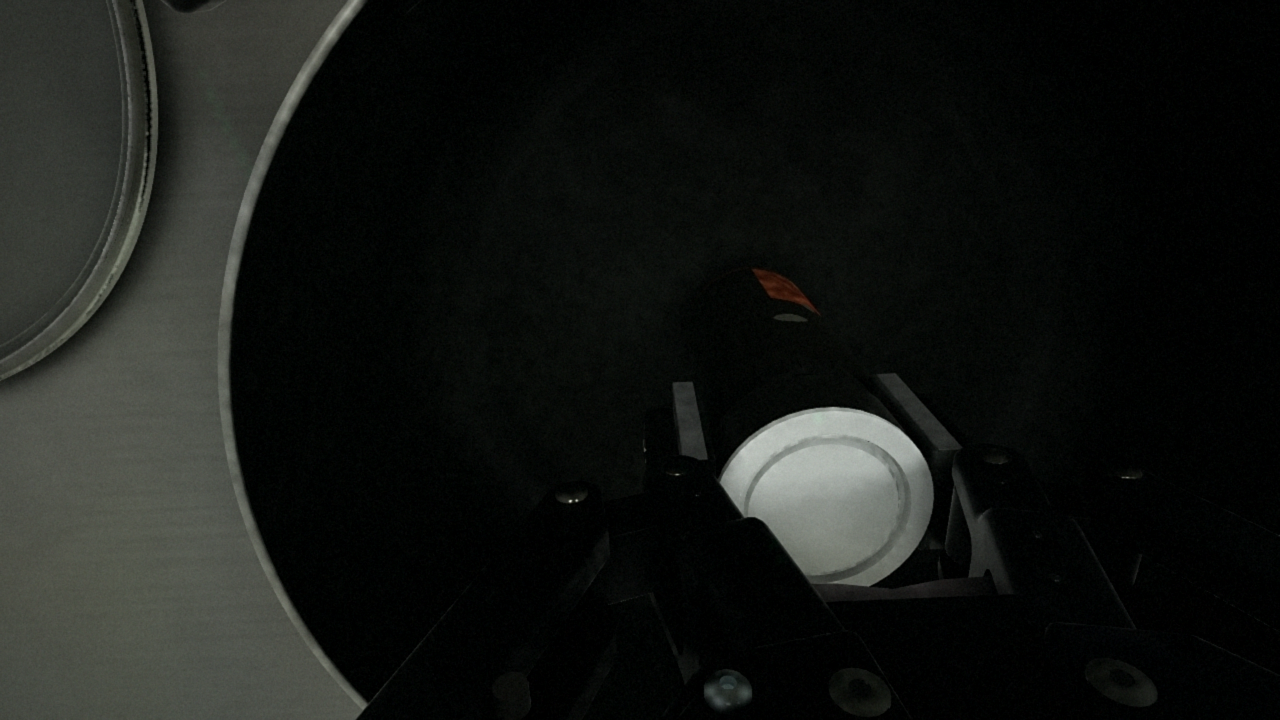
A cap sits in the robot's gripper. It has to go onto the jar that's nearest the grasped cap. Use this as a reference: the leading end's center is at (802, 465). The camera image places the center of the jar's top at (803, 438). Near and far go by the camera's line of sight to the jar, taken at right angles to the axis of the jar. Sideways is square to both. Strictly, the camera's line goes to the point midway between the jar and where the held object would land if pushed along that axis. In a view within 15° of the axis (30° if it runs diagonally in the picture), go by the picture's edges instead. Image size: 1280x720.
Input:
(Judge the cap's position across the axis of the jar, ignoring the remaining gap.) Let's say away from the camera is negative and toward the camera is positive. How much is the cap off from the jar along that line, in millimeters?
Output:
+3 mm
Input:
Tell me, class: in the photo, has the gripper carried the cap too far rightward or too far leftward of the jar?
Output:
It has carried it too far leftward.
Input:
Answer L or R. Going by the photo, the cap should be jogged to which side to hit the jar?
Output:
R
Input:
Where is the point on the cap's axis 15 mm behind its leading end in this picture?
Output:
(820, 506)
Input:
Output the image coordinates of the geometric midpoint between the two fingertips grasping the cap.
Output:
(779, 414)
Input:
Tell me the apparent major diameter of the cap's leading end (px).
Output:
201 px
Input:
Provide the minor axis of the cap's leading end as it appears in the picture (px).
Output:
170 px
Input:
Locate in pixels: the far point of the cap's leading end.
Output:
(837, 539)
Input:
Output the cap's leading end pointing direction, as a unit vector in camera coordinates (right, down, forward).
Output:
[-0.02, -0.36, 0.93]
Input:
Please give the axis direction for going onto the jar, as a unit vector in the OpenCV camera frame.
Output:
[-0.01, -0.37, 0.93]
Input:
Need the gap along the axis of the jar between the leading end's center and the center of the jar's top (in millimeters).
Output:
15 mm
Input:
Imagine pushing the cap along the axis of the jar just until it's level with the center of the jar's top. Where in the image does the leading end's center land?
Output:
(787, 432)
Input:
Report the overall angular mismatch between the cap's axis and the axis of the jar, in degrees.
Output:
0 deg
